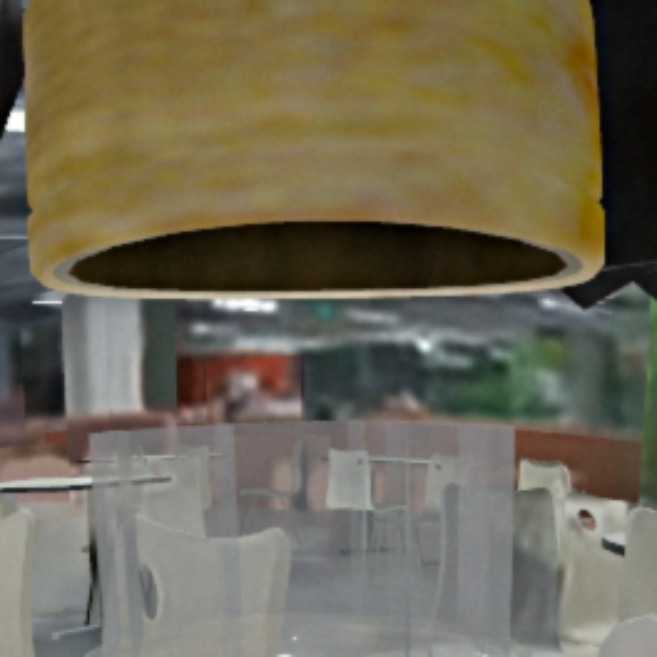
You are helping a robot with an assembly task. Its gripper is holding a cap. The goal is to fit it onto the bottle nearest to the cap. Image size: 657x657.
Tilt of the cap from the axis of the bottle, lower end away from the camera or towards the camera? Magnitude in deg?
2° towards
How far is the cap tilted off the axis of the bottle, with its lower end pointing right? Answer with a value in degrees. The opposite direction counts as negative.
1
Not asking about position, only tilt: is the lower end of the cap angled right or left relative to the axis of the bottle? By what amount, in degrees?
1° right
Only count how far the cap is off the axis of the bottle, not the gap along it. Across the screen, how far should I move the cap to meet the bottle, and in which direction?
1.2 mm to the left
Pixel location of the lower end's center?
[317, 267]
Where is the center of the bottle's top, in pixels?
[298, 419]
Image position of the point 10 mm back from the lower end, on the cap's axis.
[311, 100]
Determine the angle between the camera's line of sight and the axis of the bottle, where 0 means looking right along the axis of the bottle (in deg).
90
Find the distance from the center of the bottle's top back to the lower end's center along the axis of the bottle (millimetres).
8.8
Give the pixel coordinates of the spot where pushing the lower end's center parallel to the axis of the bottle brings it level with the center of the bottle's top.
[320, 419]
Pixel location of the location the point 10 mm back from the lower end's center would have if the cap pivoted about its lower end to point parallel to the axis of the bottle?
[313, 99]
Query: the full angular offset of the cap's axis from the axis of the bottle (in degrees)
2
